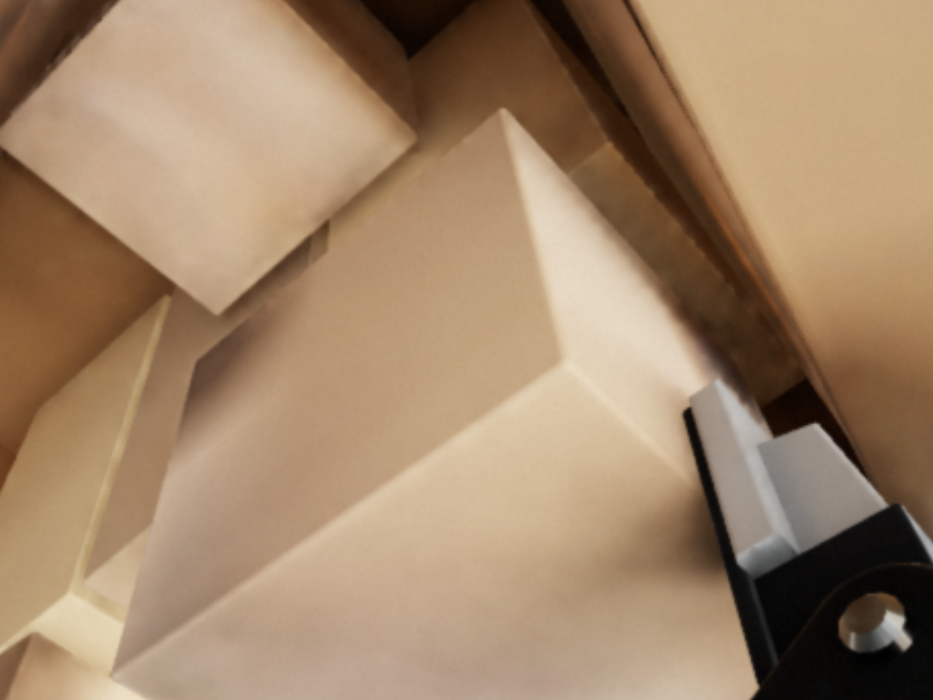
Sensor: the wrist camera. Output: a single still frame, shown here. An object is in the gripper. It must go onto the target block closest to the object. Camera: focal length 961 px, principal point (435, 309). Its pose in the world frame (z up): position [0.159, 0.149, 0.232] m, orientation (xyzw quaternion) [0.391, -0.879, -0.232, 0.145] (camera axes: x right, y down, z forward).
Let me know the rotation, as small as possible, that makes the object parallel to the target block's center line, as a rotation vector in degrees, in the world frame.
[3, 1, 0]

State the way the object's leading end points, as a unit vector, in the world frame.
[0.01, -0.05, -1.00]

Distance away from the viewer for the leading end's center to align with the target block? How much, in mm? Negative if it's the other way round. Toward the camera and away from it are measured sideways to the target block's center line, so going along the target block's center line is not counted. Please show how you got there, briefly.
Leading end at (469, 361), target block at (568, 375)
Gap along the axis ≈ 2.0 mm
Pushed straight on, it lands at (468, 353)
Its miss has a component of 45.4 px toward the viewer
Scale that way ≈ 5.17 px/mm
Offset = 45.4 / 5.17 = 8.8 mm
So: 8.8

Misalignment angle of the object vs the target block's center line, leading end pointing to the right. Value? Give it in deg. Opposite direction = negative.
2

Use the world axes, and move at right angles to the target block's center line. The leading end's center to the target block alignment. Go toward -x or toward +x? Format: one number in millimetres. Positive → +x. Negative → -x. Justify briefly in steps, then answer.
Move to the right ≈ 14.3 mm, along [-0.45, -0.89, 0.00]
Move away from the viewer ≈ 8.8 mm, along [-0.89, 0.45, 0.00]
x: 14.3 × -0.45 + 8.8 × -0.89 = -14.3 mm
So: -14.3

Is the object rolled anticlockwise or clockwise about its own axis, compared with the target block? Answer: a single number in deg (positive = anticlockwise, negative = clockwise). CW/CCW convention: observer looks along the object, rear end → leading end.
1

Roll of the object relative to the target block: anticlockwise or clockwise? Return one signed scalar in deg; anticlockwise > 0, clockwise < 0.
1

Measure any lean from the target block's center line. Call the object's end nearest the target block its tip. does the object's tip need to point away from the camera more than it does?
yes

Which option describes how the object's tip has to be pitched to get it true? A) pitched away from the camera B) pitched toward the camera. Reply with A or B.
A
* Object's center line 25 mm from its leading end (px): (482, 475)
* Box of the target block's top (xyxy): [319, 142, 804, 554]
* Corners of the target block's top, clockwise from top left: (319, 369), (606, 142), (804, 381), (539, 554)
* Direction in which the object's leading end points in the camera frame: [-0.04, -0.56, 0.83]
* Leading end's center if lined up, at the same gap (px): (570, 382)
